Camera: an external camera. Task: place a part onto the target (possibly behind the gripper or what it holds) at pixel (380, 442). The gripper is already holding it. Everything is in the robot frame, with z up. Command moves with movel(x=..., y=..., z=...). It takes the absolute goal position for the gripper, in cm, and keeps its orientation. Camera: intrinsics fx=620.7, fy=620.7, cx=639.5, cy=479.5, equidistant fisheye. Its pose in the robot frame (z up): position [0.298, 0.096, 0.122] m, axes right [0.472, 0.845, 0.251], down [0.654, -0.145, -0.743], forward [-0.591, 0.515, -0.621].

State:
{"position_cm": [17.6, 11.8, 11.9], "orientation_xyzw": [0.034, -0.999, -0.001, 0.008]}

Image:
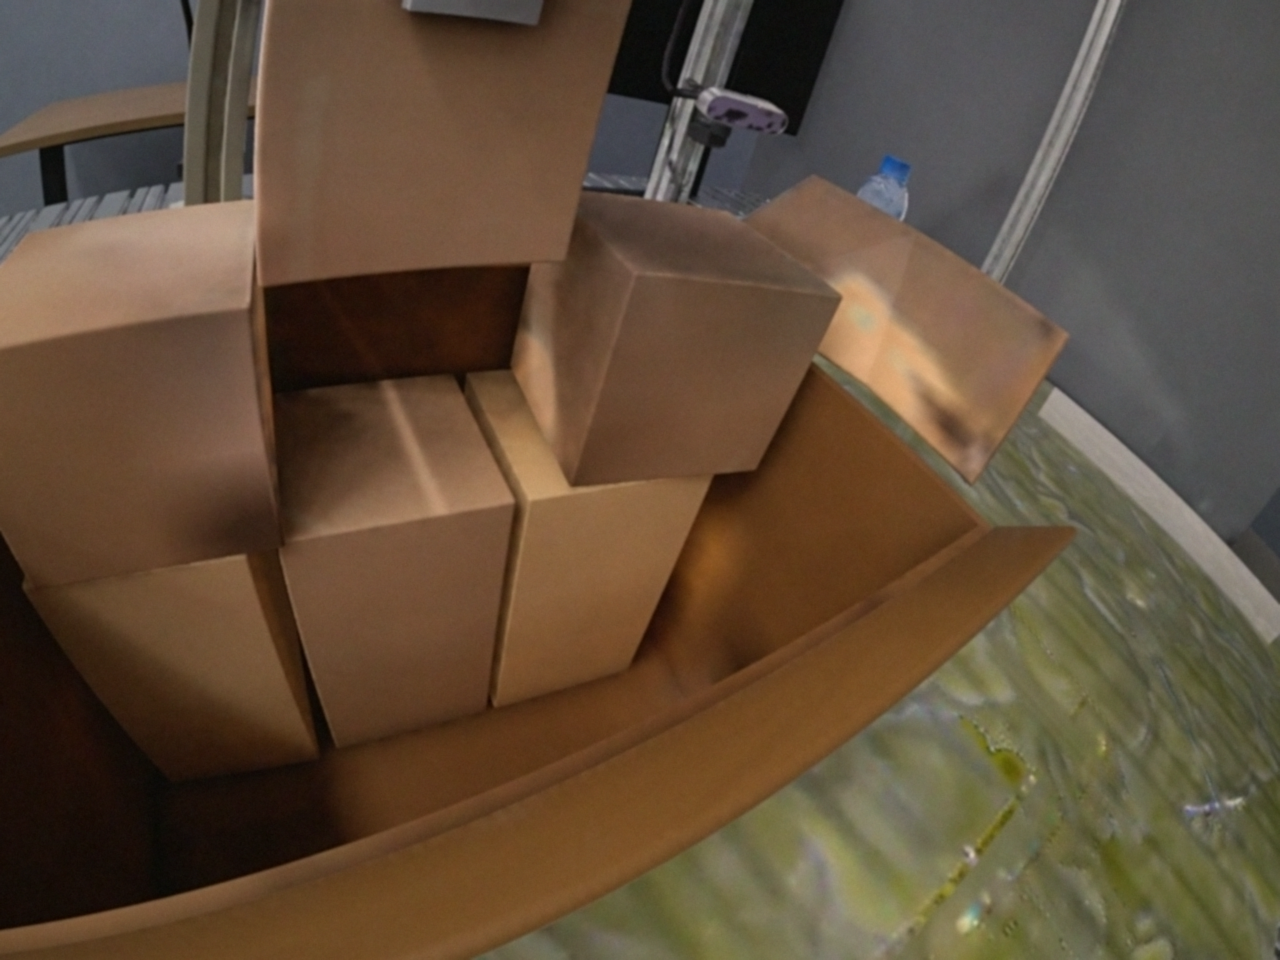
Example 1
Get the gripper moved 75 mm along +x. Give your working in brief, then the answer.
Now at [17.6, 11.8, 11.9]
Move by [7.5, 0.0, 0.0]
x: 17.6 + 7.5 = 25.1
y: 11.8 + 0.0 = 11.8
z: 11.9 + 0.0 = 11.9
Final answer: movel(x=25.1, y=11.8, z=11.9)
